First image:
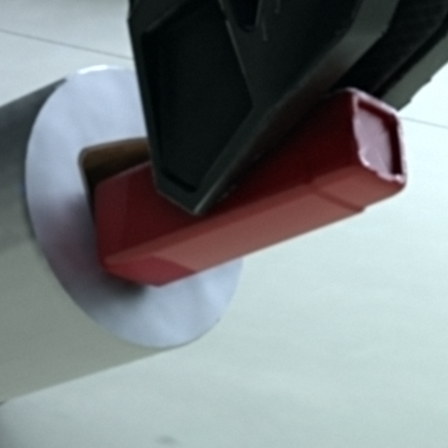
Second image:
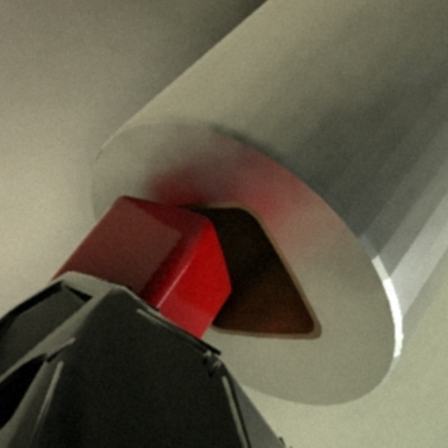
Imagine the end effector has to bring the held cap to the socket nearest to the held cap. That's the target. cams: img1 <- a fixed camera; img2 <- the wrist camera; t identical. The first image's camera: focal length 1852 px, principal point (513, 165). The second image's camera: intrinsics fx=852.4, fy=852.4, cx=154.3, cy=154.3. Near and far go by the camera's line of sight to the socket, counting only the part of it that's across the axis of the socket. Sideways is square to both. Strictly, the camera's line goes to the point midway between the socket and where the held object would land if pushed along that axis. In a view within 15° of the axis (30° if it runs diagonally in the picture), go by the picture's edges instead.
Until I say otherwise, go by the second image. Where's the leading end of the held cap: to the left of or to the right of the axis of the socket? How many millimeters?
5.5 mm left
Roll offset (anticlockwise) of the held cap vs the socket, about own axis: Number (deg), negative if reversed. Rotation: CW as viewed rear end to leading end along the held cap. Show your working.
Across its leading end, its midline runs from (128, 230) to (225, 257)
Matched to the socket, that would run from (137, 246) to (216, 240)
So it's rolled about 22° clockwise
So: -22
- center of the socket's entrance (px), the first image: (141, 205)
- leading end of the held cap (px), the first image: (128, 235)
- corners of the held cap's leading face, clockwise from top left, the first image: (92, 178), (159, 203), (164, 292), (95, 270)
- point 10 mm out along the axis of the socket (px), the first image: (202, 182)
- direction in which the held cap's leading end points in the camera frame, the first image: [-0.84, 0.31, 0.45]
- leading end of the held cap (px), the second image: (174, 243)
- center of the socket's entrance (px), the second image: (228, 273)
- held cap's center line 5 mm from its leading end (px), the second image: (147, 282)
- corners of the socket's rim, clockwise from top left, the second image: (140, 214), (250, 203), (324, 337), (209, 329)
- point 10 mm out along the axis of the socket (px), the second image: (165, 346)
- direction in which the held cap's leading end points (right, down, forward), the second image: [0.52, -0.64, 0.57]
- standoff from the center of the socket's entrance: 1.2 mm
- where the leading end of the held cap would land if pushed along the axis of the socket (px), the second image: (182, 235)
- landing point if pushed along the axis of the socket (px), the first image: (121, 238)
